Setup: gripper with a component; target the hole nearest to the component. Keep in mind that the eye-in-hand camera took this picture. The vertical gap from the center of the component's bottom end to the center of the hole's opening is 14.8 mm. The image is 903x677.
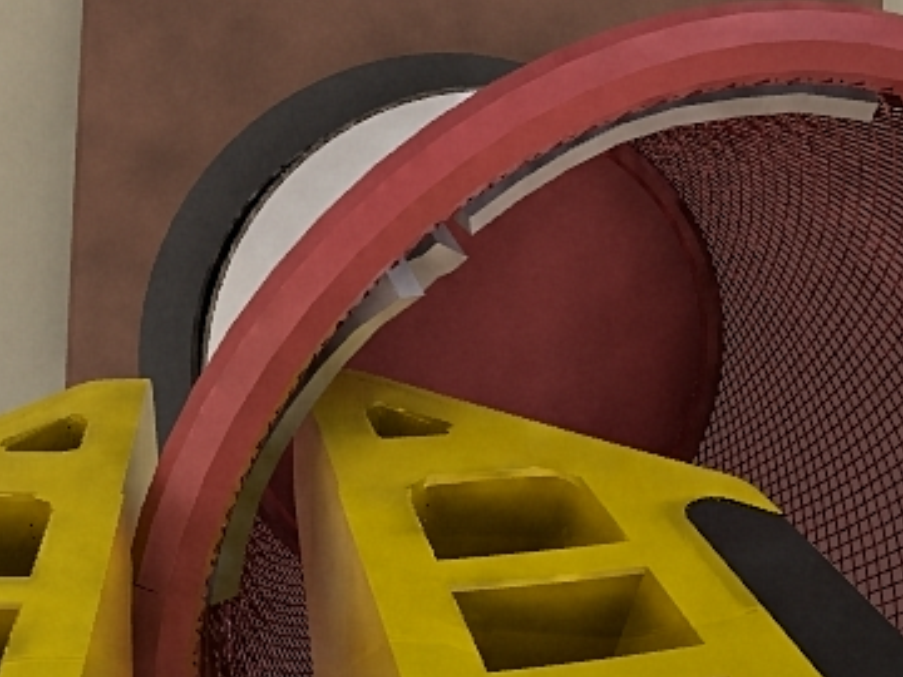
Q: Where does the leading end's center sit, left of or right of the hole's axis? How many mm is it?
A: Right, 2.9 mm
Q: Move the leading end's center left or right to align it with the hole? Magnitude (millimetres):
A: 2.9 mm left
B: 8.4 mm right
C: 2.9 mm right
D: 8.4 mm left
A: A
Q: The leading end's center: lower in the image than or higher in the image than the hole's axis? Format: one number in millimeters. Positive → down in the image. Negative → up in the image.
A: -1.8
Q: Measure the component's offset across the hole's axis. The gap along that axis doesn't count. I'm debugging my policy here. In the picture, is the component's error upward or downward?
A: Upward
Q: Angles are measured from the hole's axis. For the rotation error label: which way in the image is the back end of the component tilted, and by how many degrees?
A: Right, 5.3°
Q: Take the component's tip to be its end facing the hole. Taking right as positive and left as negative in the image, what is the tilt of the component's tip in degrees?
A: -5.3°
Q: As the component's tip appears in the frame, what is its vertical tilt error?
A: Tip tilted up
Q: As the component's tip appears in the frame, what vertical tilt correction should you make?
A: Tip tilted down
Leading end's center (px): [475, 360]
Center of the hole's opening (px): [444, 359]
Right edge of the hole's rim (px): [687, 352]
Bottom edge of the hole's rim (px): [436, 602]
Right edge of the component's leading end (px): [722, 346]
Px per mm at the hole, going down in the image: 6.2
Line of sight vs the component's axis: 18.7°
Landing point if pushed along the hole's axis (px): [462, 348]
